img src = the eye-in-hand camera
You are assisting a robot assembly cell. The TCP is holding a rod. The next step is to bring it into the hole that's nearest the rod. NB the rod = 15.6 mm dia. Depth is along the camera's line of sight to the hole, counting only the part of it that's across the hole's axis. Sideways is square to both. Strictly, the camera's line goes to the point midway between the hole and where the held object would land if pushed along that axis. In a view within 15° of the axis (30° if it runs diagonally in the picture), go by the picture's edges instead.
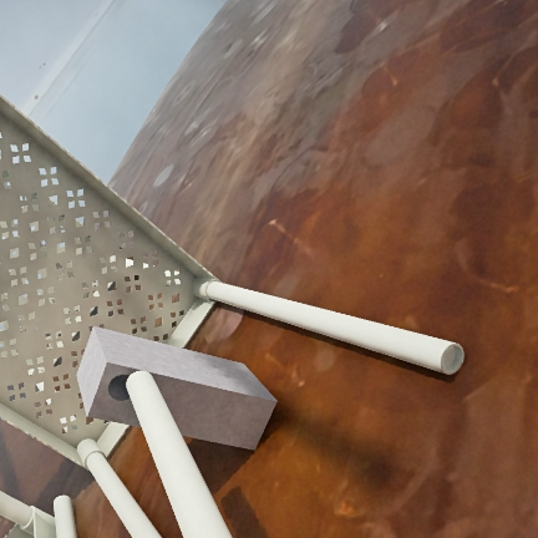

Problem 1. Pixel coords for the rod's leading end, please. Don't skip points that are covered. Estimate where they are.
(140, 383)
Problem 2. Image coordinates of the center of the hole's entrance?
(122, 387)
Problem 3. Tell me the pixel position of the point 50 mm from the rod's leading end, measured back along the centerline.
(162, 433)
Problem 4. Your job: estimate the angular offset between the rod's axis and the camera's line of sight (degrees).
30.3 deg
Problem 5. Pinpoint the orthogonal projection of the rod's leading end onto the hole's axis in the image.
(125, 393)
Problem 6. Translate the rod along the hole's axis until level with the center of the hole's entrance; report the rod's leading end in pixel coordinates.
(137, 377)
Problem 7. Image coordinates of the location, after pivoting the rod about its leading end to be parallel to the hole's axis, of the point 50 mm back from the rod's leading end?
(164, 434)
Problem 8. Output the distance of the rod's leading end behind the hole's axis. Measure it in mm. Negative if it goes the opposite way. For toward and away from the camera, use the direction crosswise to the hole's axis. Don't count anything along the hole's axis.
-2
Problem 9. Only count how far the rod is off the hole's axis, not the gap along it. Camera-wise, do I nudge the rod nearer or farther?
farther
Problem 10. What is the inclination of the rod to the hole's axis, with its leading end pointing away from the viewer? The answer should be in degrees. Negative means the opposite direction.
1.0
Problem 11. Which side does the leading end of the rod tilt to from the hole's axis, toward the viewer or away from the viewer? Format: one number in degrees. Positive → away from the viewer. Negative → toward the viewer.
1.0
